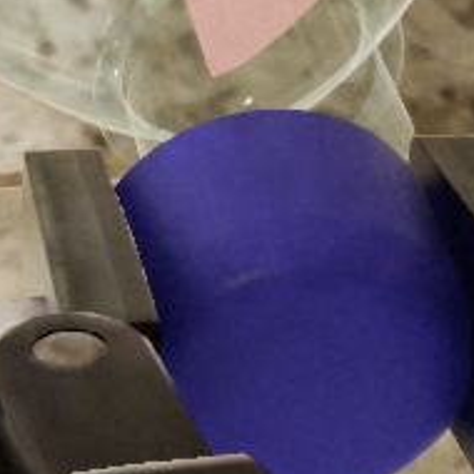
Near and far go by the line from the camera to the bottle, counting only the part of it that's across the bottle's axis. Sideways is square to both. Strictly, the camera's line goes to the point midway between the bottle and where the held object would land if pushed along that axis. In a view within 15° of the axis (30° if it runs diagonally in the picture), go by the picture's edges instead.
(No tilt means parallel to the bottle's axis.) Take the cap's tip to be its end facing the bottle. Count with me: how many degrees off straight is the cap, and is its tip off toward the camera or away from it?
8 degrees, away from the camera.

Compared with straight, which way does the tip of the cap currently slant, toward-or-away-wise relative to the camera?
Away from the camera

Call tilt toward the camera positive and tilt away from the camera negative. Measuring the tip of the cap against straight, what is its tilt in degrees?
-8°

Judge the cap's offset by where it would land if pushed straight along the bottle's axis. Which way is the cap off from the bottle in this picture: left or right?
left

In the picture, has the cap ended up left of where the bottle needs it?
Yes
